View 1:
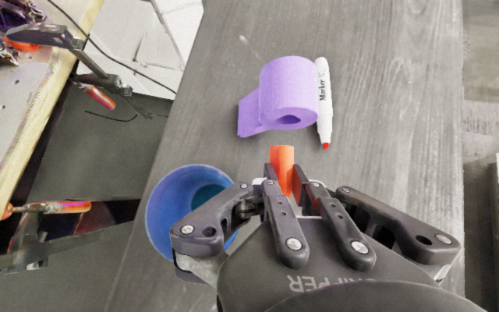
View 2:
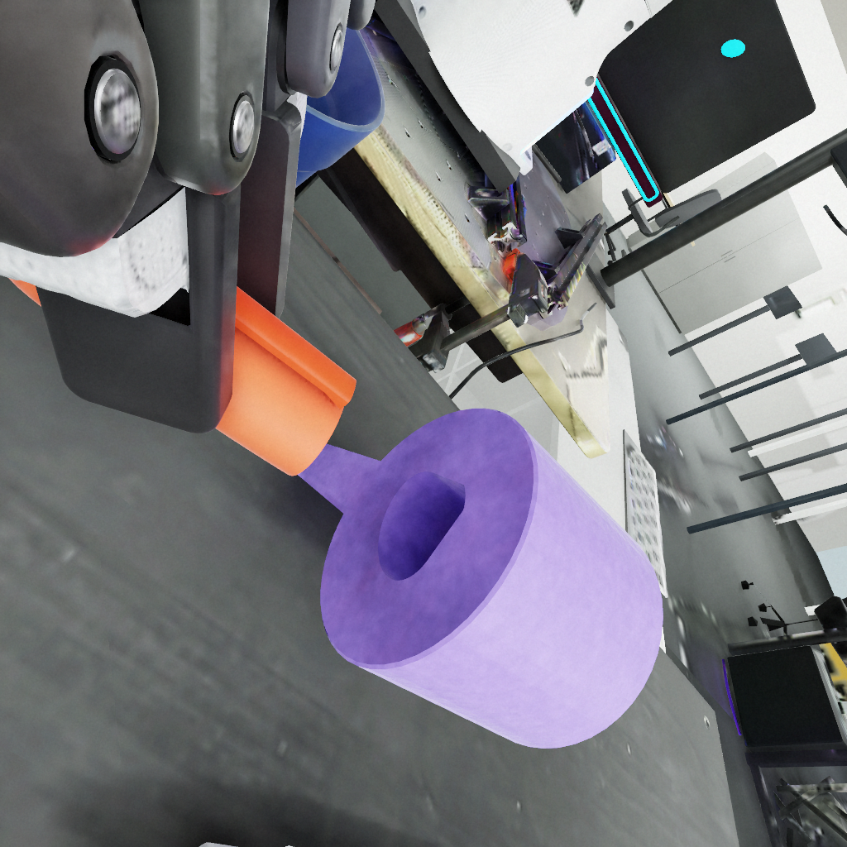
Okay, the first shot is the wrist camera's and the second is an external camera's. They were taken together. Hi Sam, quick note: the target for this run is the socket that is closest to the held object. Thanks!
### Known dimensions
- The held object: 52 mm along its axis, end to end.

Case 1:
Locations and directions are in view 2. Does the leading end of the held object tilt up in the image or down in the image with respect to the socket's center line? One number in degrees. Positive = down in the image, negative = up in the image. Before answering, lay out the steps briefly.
Leading end at (319, 424)
10 mm back along its center line: (274, 392)
If it were straight, that would be at (276, 391)
The difference has a component of 2.0 px down in the image
At about 5.8 px/mm, that's 2.0 / 5.8 = 0.3 mm
Its back end leans asin(0.3 / 10) = 2° that way, so its leading end points up in the image
Answer: -2

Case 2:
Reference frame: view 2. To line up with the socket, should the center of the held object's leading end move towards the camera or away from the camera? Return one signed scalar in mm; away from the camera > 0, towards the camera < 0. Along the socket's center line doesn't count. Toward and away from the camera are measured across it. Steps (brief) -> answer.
View 2: leading end at (319, 424), socket at (415, 520)
View 1: leading end at (281, 146), socket at (287, 120)
Let g be the gap along the axis, d the offset away from view 2's camera, and s the offset downward in view 2
s ≈ -3.7 mm
In view 2 it looks 24.2 mm out along the axis: 0.82 g + 0.57 d + 0.01 s = 24.2
In view 1 it looks -5.8 mm across the axis (right is positive): -0.82 d + 0.57 s = -5.8
Solving: g = 26.4 mm, d = 4.5 mm
Answer: -4.5

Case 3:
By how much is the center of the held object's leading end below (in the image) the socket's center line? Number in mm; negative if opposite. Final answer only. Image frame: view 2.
-3.7

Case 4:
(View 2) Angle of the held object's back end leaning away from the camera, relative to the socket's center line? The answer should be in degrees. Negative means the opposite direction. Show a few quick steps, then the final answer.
If it were straight, the held object would be seen about 70° from end-on
It's seen about 72° from end-on
Its back end leans 72 - 70 = 2° away from the camera, so its leading end points towards the camera
Answer: 2

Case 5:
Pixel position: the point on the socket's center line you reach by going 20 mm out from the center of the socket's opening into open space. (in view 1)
(287, 140)

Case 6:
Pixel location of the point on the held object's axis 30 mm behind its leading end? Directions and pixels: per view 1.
(281, 178)

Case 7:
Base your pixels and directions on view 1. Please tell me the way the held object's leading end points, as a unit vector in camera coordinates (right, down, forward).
[0.04, -0.99, 0.14]

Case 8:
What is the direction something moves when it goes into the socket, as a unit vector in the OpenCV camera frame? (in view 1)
[0.03, -0.98, 0.20]

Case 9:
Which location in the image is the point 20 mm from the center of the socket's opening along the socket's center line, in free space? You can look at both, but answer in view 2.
(340, 465)

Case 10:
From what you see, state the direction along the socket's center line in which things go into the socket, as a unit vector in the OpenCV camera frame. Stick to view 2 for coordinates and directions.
[0.66, 0.58, 0.48]

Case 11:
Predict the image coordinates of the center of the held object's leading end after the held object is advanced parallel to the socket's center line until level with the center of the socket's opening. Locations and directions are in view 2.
(416, 497)

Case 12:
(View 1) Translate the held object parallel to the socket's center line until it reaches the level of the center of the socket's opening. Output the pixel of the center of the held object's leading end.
(281, 120)
